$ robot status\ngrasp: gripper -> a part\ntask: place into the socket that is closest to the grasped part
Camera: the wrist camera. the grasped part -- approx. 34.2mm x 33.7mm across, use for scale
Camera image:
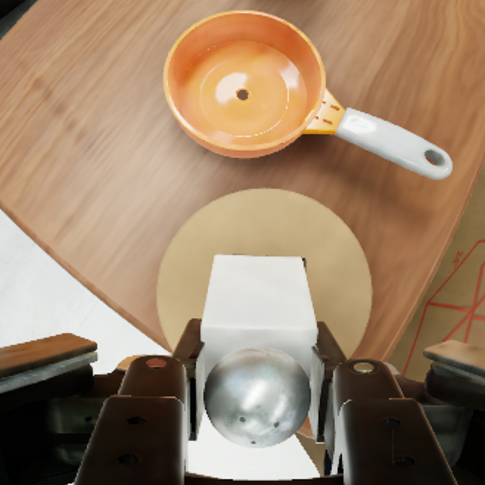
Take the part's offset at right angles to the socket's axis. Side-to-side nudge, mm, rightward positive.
4.8 mm
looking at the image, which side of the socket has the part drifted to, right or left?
left
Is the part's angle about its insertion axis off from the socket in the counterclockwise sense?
Yes.
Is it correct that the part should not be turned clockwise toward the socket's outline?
No
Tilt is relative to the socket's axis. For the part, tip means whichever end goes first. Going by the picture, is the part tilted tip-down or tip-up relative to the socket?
tip-up
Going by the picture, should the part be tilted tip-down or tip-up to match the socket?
tip-down
